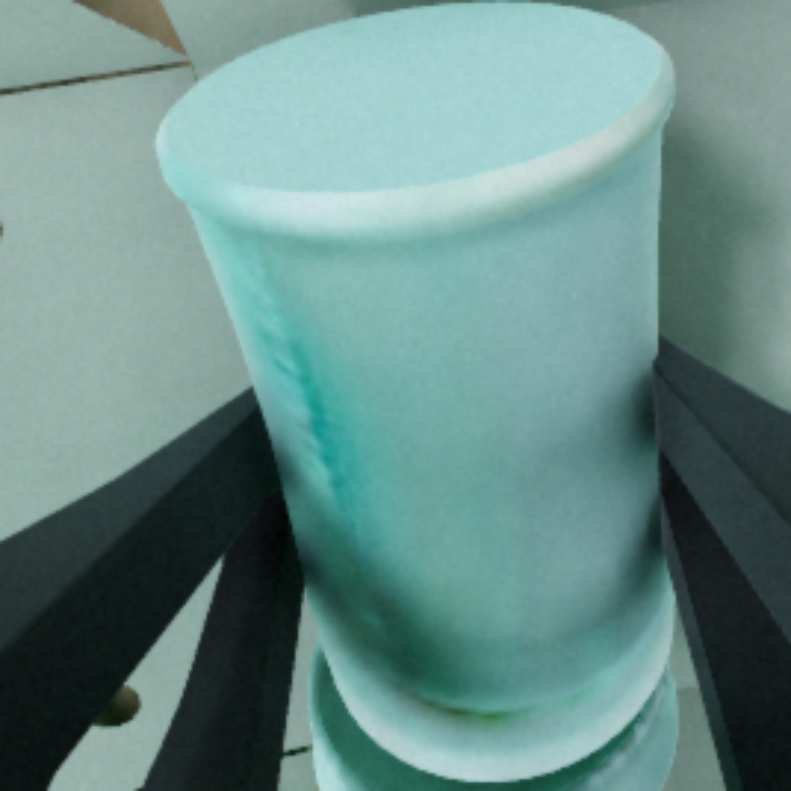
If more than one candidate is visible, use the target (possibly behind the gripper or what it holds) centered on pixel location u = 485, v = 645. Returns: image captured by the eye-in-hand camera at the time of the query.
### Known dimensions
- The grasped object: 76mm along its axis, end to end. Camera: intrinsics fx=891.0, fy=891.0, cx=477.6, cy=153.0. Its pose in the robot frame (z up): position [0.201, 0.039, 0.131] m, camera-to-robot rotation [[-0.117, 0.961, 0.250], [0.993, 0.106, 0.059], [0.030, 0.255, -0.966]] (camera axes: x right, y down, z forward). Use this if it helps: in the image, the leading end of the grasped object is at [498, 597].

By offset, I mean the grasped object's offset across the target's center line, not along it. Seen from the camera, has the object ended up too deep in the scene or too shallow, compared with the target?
Too shallow

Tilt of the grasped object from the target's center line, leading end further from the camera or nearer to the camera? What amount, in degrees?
11 degrees further

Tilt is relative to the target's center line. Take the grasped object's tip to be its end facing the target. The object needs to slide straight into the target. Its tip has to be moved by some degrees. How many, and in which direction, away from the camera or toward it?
11 degrees, toward the camera.

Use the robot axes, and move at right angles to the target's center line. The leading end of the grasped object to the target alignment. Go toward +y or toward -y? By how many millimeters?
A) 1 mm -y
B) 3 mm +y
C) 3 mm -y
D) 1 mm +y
C

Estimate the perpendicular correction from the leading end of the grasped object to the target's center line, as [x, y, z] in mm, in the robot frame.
[0.7, -2.9, -2.9]

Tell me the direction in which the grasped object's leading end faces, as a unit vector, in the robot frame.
[0.95, 0.24, -0.18]

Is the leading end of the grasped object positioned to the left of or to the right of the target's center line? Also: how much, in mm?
3 mm right

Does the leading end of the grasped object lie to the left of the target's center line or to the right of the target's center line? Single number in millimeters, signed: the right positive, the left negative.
+3

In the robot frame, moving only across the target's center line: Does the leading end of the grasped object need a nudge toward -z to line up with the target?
yes

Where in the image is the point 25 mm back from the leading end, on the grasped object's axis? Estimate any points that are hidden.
[476, 460]

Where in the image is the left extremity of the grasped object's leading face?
[326, 631]

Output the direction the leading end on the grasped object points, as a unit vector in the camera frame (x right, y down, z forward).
[0.12, 0.89, 0.43]

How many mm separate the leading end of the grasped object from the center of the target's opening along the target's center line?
10 mm

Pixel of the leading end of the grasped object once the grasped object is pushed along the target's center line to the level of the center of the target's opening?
[507, 659]
